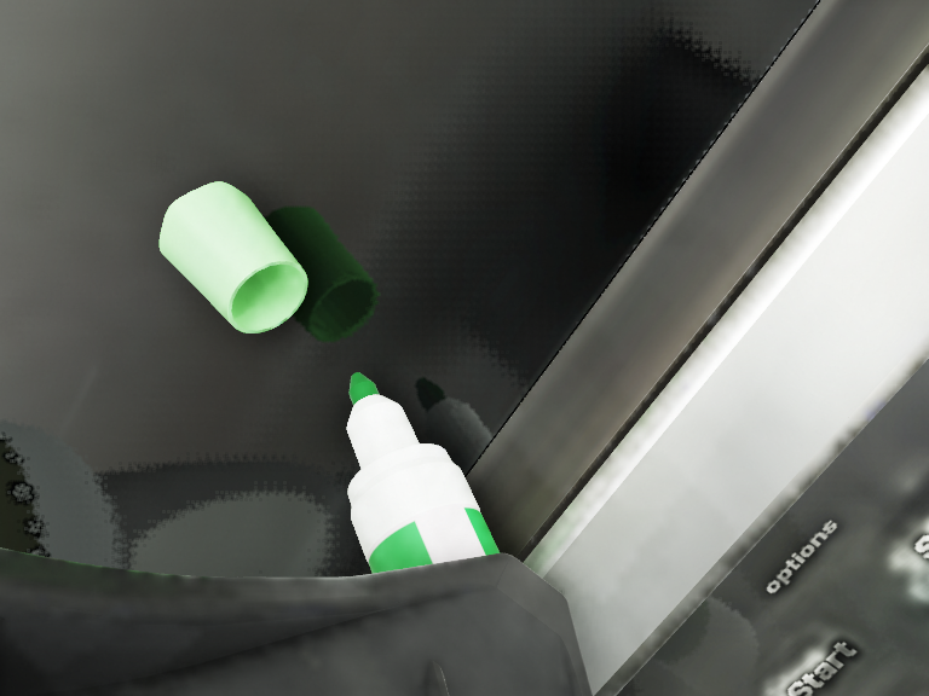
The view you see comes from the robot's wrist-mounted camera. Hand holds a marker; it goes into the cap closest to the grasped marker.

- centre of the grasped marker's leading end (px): [355, 375]
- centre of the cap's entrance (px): [268, 298]
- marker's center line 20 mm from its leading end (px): [400, 479]
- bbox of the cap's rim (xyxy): [231, 264, 304, 330]
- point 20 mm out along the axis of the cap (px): [331, 370]
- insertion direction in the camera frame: [-0.62, -0.61, 0.49]
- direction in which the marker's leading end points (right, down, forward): [-0.40, -0.75, 0.52]
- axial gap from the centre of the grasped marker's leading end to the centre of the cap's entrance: 23.8 mm
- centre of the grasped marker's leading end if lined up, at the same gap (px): [344, 385]
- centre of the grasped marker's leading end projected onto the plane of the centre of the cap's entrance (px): [279, 288]
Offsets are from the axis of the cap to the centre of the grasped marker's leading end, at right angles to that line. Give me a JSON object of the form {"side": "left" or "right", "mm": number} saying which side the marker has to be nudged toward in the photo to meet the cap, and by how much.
{"side": "left", "mm": 2.5}
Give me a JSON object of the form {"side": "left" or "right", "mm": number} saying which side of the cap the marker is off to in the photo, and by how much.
{"side": "right", "mm": 2.5}
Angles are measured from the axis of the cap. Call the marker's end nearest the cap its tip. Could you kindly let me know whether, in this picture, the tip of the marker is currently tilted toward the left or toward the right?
The tip is tilted toward the right.
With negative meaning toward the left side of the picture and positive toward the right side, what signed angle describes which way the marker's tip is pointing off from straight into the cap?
+15°
